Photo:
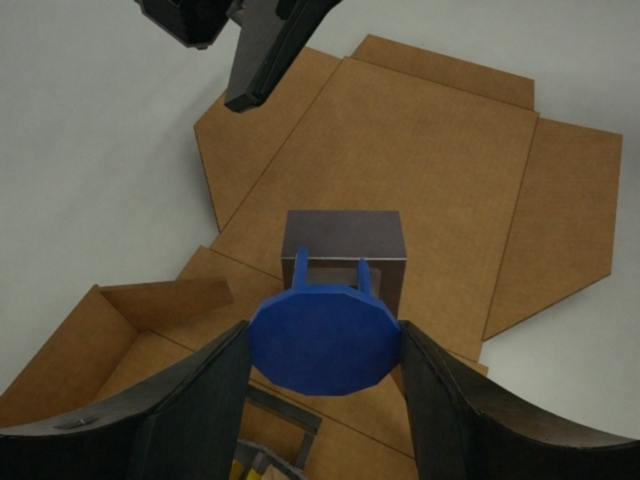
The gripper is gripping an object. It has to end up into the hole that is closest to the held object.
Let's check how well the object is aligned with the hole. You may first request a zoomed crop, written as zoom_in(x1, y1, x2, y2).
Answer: zoom_in(190, 150, 440, 400)
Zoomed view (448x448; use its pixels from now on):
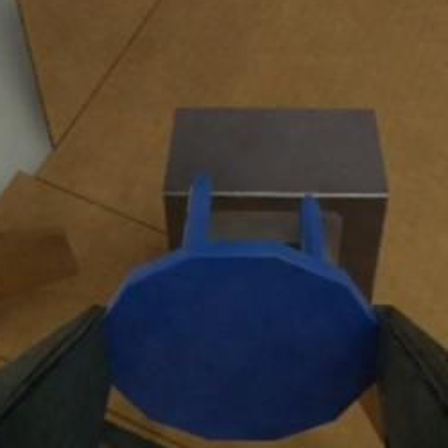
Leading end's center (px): (243, 226)
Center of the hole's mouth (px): (264, 263)
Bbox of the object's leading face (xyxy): [174, 168, 316, 278]
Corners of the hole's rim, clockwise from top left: (196, 215), (335, 217), (326, 305), (202, 303)
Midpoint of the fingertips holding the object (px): (237, 300)
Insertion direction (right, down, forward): [0.03, -0.65, 0.76]
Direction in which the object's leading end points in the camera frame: [0.03, -0.58, 0.81]
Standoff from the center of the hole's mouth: 8 mm
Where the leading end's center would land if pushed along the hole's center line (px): (243, 203)
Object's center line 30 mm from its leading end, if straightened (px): (239, 334)

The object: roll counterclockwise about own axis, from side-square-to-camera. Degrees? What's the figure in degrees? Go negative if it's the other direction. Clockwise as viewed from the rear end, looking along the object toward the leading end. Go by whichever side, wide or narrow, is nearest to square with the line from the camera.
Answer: -12.4

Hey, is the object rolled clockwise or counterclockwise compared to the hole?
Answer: Clockwise

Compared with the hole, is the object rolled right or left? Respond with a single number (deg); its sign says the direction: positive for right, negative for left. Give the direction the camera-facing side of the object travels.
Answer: 14.1

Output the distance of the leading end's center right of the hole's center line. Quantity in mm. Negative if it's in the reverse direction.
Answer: -5

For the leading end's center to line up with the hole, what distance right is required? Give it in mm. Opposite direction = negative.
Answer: 5

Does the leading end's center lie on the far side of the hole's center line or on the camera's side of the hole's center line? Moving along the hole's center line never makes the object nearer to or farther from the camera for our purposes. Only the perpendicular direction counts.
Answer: Camera's side

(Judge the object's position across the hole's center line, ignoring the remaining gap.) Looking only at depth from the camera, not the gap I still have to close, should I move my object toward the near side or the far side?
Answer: Toward the far side.
